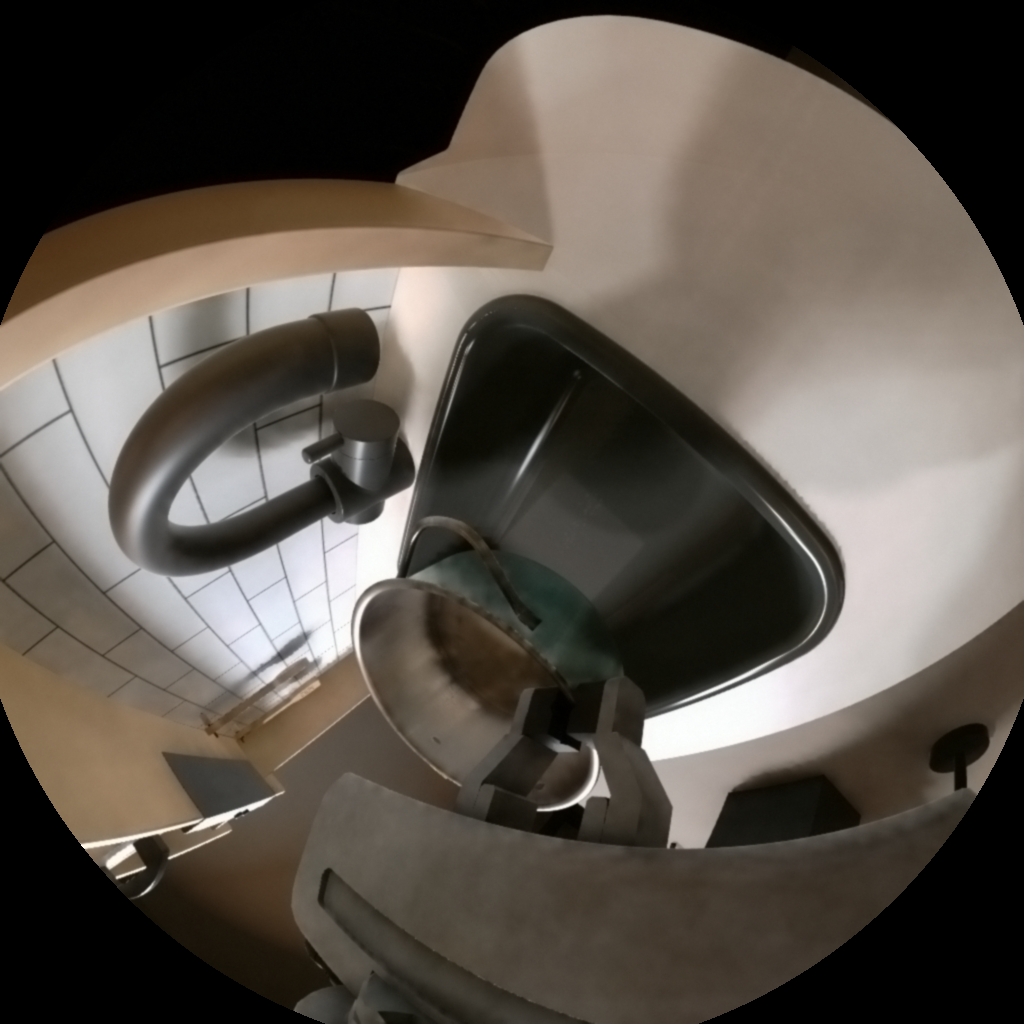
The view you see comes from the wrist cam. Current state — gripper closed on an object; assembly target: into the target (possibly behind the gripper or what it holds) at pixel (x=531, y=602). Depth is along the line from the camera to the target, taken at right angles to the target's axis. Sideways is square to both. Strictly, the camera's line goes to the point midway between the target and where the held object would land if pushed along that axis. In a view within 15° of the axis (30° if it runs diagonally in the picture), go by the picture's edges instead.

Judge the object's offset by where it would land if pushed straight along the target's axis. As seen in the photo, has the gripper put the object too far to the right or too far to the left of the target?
It has put it too far to the right.
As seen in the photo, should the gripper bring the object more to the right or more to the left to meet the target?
It should bring it more to the left.
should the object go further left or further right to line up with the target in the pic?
further left
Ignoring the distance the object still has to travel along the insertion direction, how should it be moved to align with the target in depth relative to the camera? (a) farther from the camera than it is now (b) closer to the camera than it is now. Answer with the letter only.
b
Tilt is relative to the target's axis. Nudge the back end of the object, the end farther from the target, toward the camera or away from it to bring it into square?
Away from it
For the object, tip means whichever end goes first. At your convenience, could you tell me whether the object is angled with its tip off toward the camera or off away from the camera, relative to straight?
Away
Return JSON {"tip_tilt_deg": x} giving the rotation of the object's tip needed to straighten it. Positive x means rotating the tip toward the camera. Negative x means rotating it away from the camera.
{"tip_tilt_deg": 14}
